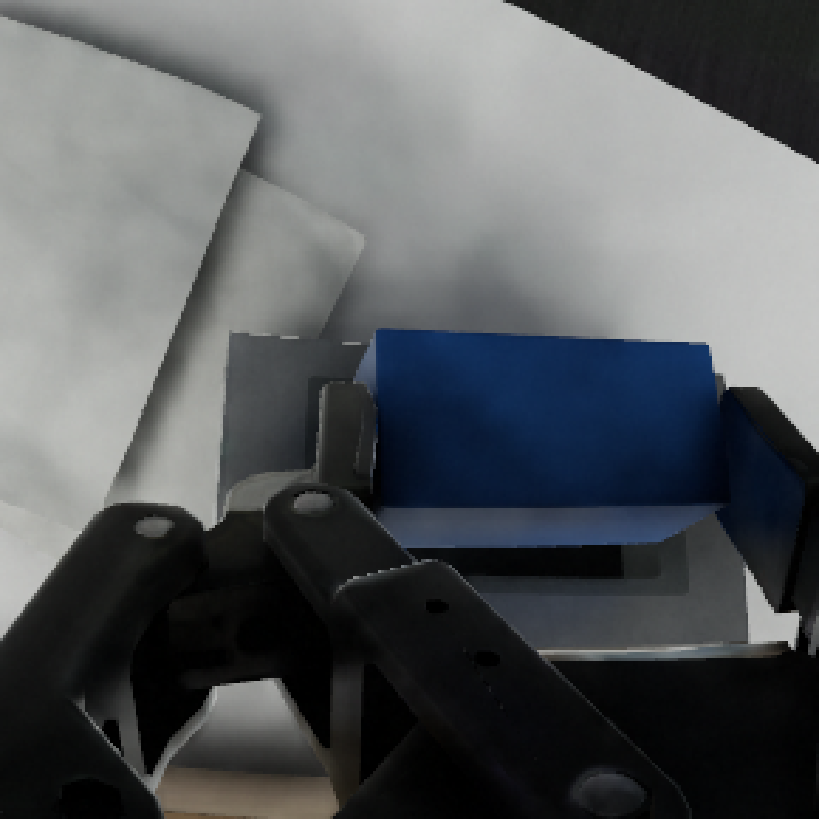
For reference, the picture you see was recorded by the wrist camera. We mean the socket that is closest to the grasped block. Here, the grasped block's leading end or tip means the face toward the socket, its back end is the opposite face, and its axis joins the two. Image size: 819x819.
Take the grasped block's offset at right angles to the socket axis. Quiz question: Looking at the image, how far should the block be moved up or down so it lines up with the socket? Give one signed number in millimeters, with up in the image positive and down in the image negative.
-1.6 mm
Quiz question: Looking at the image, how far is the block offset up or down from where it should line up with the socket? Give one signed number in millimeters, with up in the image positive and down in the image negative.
+1.6 mm
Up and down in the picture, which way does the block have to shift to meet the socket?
Down
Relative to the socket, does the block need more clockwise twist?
Yes.
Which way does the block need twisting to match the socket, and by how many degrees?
Clockwise, 3°
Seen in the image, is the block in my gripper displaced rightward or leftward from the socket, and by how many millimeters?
Leftward, 1.7 mm
